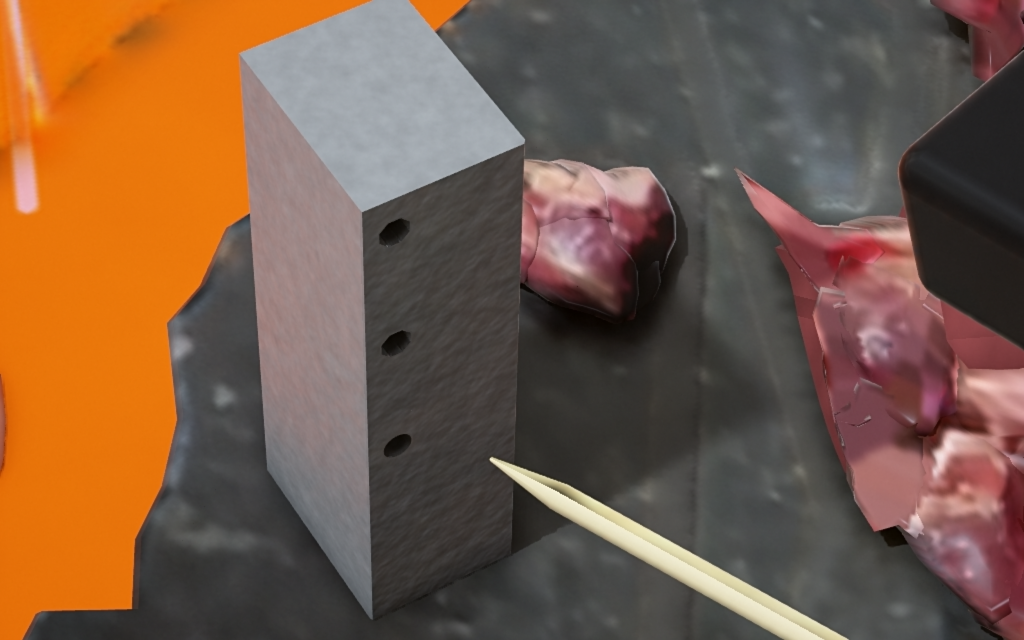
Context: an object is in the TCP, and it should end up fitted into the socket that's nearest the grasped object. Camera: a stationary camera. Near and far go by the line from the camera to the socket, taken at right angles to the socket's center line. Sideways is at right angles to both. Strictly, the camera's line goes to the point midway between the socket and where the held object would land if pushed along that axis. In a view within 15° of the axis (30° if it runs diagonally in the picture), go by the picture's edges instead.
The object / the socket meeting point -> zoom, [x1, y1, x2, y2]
[280, 250, 670, 640]
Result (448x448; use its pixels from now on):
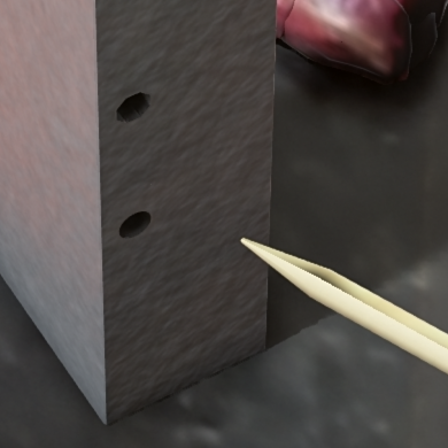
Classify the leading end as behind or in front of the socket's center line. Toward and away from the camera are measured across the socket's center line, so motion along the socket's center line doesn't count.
behind
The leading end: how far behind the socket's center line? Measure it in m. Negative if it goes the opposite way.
0.003
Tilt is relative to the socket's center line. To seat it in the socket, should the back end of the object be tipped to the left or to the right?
left
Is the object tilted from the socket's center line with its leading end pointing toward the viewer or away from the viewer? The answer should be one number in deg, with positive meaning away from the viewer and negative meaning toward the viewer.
7
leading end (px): (242, 240)
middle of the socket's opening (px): (133, 107)
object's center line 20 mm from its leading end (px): (340, 294)
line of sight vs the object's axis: 54°
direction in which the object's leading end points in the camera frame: [-0.71, -0.36, 0.60]
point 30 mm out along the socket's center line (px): (235, 242)
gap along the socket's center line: 0.029 m
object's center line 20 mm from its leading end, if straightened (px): (313, 334)
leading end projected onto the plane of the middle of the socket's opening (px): (145, 111)
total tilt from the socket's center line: 20°
